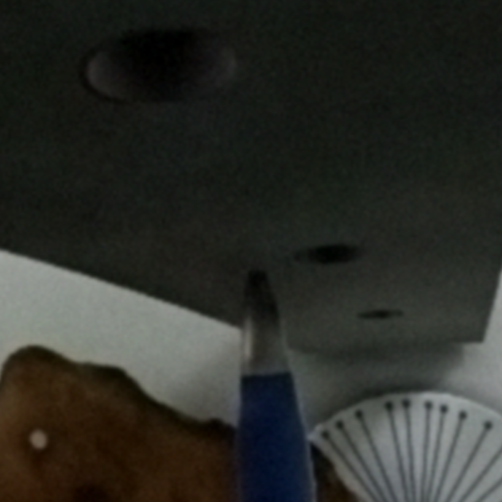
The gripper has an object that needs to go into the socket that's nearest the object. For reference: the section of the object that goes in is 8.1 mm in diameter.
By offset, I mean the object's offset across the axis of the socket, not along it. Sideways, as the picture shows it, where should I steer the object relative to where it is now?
Further right
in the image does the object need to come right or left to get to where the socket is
right
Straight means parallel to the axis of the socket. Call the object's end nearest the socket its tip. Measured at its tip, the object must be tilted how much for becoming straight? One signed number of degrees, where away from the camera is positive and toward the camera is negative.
+7°
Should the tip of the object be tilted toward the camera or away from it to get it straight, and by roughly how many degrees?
Away from the camera, 7°
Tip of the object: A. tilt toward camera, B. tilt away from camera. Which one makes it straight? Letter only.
B
